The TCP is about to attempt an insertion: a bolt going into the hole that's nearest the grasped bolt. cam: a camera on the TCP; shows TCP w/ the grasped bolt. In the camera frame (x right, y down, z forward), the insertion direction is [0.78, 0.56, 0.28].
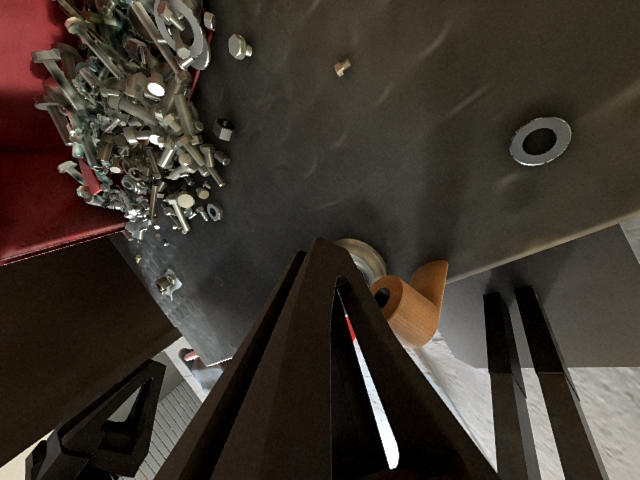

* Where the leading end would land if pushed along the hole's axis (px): [380, 299]
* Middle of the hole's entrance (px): [380, 298]
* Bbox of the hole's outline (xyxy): [373, 289, 388, 308]
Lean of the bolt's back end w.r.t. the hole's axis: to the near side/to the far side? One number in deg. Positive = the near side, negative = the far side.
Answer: +7
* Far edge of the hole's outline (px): [375, 295]
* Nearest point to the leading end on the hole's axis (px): [365, 287]
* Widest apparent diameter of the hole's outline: 21 px
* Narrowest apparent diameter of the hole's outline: 13 px
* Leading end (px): [365, 288]
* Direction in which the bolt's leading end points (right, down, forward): [0.77, 0.50, 0.39]
